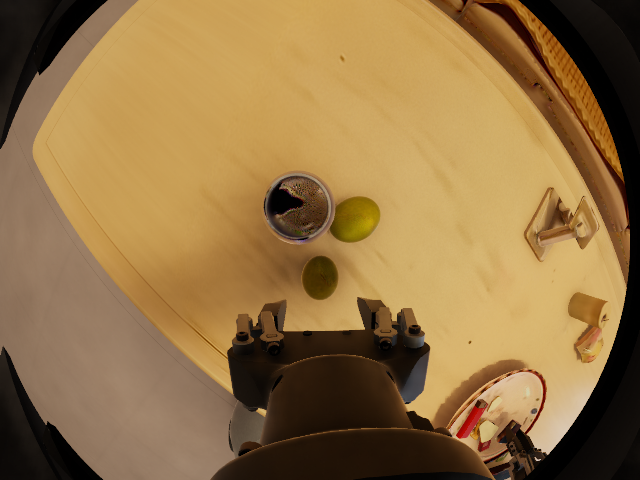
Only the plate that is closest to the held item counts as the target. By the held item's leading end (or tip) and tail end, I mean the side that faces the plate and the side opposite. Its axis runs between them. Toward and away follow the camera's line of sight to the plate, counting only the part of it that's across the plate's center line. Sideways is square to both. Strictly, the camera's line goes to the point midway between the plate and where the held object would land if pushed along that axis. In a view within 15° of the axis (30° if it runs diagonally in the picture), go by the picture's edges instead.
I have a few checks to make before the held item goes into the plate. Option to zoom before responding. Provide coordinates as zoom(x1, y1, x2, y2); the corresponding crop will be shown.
zoom(400, 280, 600, 480)
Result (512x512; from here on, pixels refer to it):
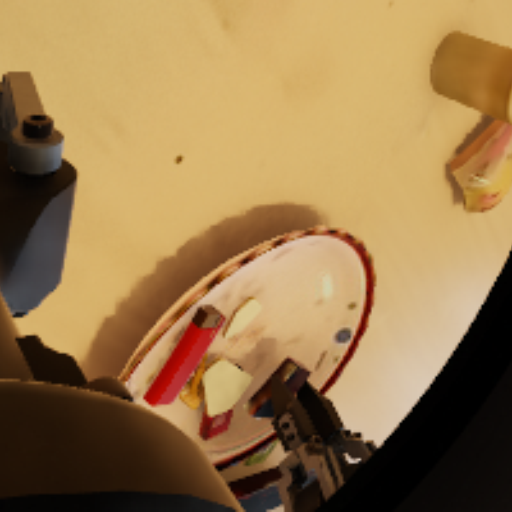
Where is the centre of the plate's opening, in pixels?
[250, 371]
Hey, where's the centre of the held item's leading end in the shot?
[274, 384]
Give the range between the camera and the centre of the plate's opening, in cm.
55.6 cm
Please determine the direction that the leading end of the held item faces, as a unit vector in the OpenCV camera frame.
[-0.02, -0.09, 1.00]
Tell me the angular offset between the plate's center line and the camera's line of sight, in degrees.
57.0°
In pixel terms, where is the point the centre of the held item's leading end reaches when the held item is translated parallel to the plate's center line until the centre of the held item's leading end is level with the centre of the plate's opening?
[271, 381]
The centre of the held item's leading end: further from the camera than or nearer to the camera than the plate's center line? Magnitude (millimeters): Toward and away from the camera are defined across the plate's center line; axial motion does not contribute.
Hard to tell from this view: somewhere between 24 mm further and 39 mm further. A closer look or another angle would help.
